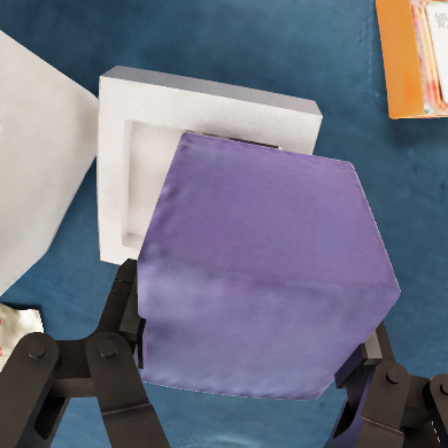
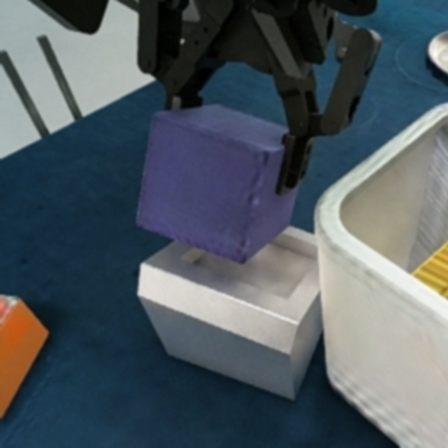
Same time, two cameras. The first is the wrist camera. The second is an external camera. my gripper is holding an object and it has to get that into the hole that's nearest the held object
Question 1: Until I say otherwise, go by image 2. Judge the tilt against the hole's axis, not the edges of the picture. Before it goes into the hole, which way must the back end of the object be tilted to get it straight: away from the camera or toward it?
The back end must be tilted 4° toward the camera.

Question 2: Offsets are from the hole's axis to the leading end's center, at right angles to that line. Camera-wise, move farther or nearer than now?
Nearer

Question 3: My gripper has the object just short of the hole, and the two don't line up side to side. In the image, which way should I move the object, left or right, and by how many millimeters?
Right, 28.3 mm
